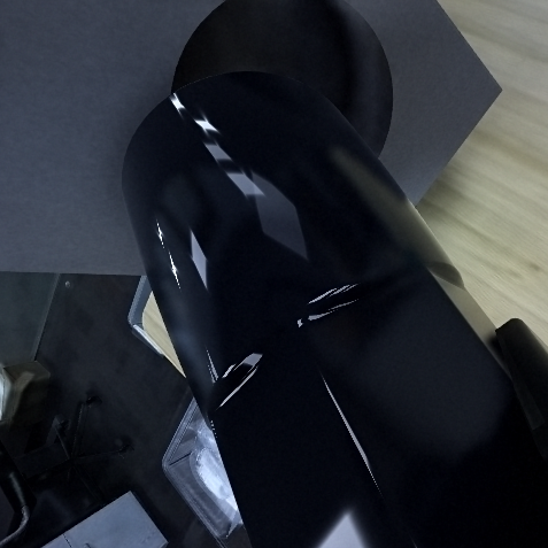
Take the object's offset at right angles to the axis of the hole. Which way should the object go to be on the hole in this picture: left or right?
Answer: right

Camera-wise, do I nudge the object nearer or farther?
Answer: nearer

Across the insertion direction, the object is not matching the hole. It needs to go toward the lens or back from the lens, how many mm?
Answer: Toward the lens, 4.2 mm.
